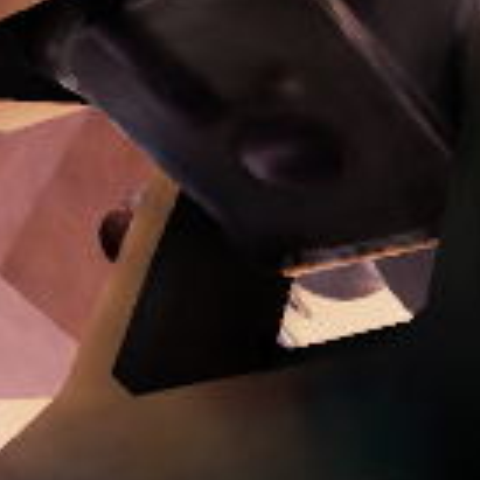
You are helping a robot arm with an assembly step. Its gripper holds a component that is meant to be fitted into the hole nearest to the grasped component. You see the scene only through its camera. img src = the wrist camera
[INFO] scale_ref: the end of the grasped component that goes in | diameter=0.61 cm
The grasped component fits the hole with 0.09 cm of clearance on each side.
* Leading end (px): (129,202)
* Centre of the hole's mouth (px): (121,238)
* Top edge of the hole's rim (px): (115,210)
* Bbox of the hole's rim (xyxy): [99, 209, 143, 267]
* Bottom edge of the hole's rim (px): (128,267)
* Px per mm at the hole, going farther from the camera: 5.5
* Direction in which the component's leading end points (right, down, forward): [-0.65, 0.10, 0.75]
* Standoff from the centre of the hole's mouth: 3 mm
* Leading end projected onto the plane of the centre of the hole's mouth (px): (117,205)
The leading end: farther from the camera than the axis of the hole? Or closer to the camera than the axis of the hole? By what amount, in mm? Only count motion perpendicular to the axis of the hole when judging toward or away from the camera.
0 mm
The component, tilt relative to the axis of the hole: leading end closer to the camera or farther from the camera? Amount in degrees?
Unclear from this view: somewhere between 17° closer and 12° farther. A closer look or another angle would help.
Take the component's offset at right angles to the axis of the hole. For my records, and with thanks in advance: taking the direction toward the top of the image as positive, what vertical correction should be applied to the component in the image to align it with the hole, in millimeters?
-5 mm
